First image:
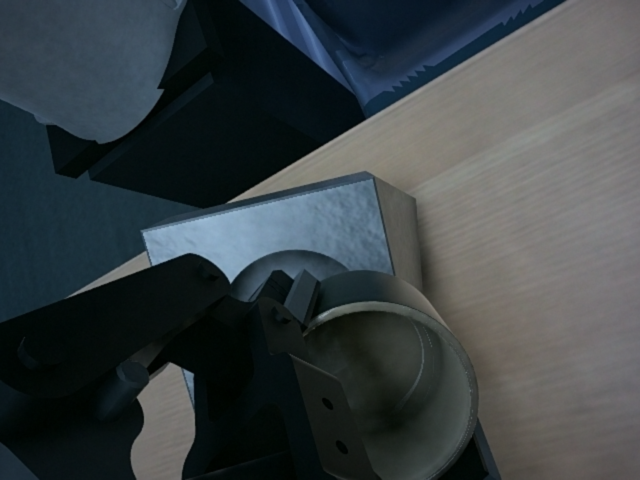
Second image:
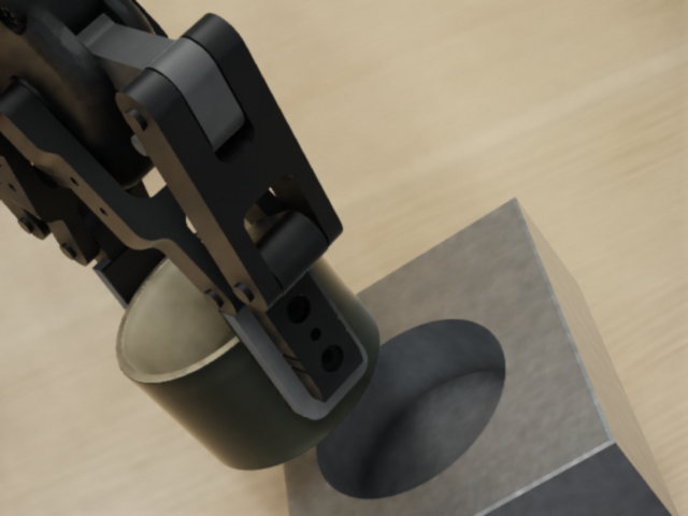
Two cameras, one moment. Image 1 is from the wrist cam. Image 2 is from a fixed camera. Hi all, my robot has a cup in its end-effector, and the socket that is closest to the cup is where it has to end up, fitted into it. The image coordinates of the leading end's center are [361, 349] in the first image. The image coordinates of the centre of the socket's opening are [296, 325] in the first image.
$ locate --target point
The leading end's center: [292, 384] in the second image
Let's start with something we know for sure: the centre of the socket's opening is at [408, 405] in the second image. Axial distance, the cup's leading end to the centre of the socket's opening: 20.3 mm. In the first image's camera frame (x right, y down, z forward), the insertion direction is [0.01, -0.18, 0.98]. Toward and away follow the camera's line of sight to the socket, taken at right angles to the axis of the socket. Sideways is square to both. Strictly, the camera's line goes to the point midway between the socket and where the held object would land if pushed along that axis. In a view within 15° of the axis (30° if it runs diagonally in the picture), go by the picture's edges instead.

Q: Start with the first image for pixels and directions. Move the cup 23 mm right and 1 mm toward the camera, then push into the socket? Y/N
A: No. That move goes the wrong way. Shift the cup 23 mm left and 1 mm toward the camera. Then push it straight in.
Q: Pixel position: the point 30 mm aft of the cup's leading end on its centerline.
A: [368, 390]
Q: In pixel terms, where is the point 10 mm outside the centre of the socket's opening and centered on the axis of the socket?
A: [295, 335]
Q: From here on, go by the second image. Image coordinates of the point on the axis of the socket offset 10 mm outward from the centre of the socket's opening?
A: [387, 382]
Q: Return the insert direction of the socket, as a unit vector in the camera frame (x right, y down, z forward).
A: [0.55, 0.65, 0.52]
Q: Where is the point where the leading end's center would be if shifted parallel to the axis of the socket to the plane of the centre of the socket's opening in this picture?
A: [335, 430]
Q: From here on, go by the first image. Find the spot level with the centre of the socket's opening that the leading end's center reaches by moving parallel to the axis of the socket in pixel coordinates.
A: [358, 328]
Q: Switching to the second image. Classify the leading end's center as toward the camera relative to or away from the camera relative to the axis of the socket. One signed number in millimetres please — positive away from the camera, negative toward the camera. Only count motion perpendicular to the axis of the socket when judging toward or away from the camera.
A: 13
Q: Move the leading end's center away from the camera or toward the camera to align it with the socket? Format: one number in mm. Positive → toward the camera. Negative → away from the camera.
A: 13
